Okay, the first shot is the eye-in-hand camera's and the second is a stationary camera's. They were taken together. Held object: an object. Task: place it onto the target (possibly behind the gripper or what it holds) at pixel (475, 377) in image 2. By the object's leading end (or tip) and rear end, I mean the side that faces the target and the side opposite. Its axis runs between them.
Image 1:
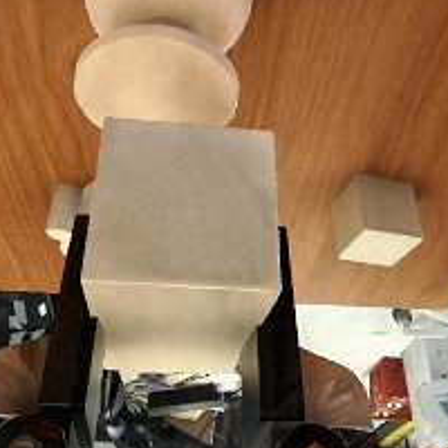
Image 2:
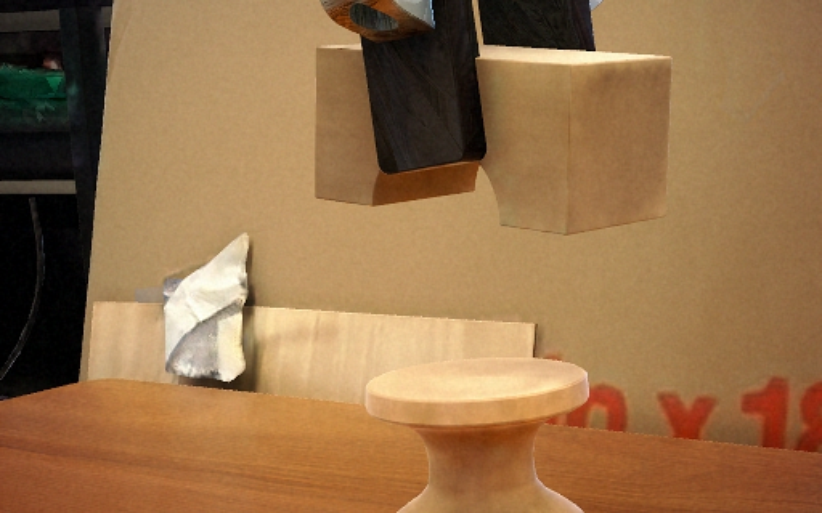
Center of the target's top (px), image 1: [156, 98]
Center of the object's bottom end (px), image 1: [181, 201]
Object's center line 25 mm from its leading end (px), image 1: [173, 319]
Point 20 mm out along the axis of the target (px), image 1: [148, 164]
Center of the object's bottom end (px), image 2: [485, 207]
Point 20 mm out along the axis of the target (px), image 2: [468, 269]
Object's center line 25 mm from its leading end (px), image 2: [487, 72]
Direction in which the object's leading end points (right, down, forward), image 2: [-0.01, 0.98, 0.18]
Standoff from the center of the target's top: 30.3 mm
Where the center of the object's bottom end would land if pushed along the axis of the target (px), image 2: [495, 368]
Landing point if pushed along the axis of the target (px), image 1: [189, 96]
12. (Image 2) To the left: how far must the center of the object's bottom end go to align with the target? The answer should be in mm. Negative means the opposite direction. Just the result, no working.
+3.7
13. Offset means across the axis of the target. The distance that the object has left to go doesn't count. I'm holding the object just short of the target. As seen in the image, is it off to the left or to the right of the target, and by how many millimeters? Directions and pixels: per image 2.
To the right, 3.7 mm
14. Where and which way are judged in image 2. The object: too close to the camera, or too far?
Too far
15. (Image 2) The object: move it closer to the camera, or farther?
Closer
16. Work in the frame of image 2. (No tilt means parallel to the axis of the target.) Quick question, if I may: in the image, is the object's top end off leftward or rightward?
It is off 4° rightward.
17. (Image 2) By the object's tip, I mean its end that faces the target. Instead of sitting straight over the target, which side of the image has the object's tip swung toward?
Left
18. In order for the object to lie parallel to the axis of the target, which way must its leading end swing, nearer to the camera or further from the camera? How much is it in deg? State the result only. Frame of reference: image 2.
Nearer, 3°
